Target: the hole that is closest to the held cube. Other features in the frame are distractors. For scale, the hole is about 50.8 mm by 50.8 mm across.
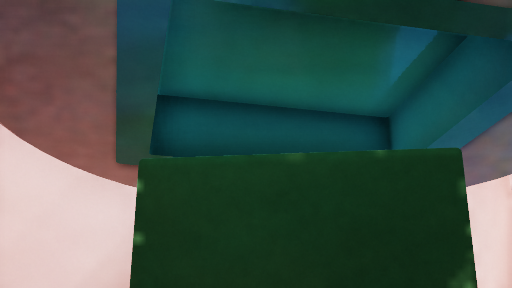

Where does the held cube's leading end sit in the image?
(302, 192)

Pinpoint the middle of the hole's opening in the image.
(314, 110)

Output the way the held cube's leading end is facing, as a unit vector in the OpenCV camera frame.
[0.00, -0.94, 0.33]

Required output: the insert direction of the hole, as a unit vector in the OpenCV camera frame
[0.00, -0.92, 0.39]

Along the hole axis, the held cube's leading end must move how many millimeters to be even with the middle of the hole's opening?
7 mm

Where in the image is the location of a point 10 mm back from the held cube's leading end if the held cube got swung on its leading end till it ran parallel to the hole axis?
(304, 243)

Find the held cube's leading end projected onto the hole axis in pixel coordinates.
(316, 149)

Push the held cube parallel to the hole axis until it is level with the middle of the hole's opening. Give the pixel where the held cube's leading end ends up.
(301, 159)

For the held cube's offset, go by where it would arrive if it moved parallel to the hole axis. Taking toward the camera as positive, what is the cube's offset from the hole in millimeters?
-22 mm

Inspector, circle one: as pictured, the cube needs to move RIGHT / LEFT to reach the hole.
Right

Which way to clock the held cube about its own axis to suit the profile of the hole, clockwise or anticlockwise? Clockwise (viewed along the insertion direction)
clockwise

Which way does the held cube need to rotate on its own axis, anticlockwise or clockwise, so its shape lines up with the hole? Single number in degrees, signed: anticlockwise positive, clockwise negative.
-20

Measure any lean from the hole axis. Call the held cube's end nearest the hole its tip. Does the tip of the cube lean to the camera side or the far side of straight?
It leans to the camera side, by 4°.

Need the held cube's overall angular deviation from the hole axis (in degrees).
4
